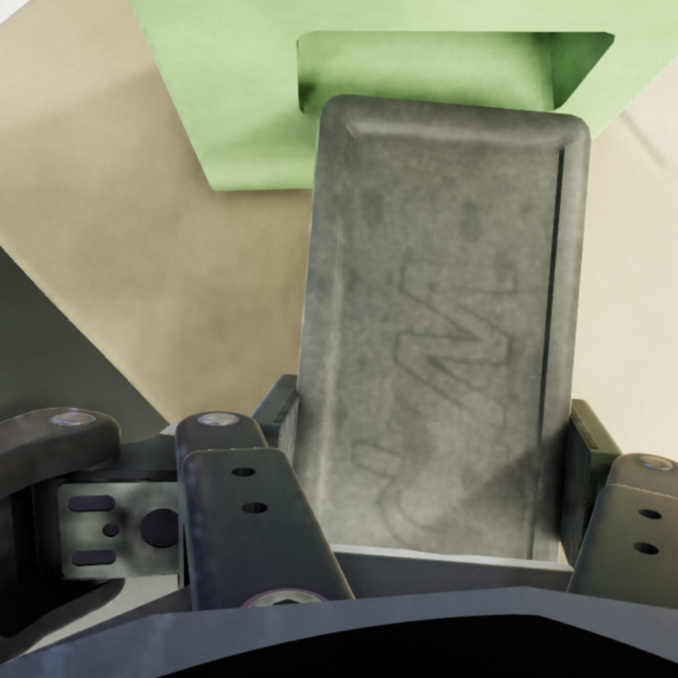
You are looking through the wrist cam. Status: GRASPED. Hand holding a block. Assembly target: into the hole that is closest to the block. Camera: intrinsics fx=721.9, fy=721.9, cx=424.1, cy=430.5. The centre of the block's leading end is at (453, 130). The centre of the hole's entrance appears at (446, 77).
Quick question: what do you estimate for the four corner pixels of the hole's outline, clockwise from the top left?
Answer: (295, 30), (622, 31), (557, 111), (299, 115)
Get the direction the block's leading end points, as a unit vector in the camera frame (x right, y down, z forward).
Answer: [0.08, -1.00, -0.01]
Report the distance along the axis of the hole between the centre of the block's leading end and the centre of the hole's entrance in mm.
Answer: 4.1 mm
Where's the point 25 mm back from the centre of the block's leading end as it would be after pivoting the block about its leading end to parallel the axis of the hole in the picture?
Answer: (463, 255)
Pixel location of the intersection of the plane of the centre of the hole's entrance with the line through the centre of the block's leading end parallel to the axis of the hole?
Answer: (452, 109)
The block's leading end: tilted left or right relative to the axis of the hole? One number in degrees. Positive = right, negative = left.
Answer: 9
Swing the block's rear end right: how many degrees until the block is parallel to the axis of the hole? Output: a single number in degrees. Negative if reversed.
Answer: 9
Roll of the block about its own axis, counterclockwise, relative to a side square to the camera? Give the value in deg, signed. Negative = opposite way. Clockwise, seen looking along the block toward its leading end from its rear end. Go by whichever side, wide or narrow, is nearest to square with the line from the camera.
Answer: -2
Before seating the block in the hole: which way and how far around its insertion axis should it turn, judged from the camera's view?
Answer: clockwise 7°
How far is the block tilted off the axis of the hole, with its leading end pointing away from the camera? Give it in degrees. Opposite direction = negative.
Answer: 2
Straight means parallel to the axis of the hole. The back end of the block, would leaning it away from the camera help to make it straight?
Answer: Yes
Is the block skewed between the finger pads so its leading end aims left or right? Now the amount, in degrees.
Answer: 1 degree left
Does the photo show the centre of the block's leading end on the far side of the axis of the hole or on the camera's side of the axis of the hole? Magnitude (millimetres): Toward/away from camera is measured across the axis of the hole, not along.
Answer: 14.7 mm to the far side
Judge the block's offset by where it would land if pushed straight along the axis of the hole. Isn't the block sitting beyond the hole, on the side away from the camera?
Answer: Yes
